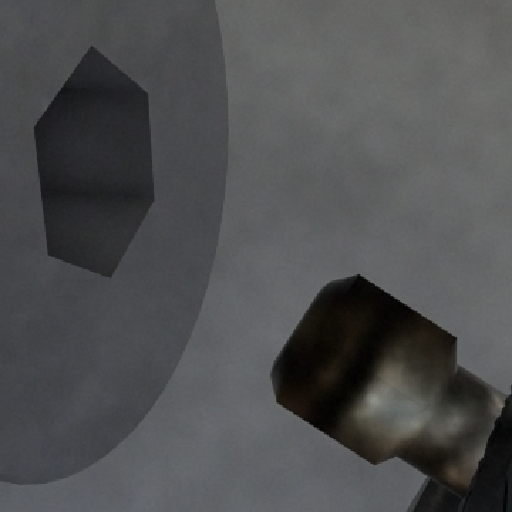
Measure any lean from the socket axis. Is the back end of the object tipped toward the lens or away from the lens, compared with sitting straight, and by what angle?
Away from the lens, 16°
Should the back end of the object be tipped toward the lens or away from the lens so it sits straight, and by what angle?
Toward the lens, 16°
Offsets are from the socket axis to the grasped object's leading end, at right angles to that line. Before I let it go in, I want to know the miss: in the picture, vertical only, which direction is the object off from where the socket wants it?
Down
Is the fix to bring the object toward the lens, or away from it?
Toward the lens, 15.2 mm.
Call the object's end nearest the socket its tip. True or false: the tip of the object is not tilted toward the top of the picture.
False
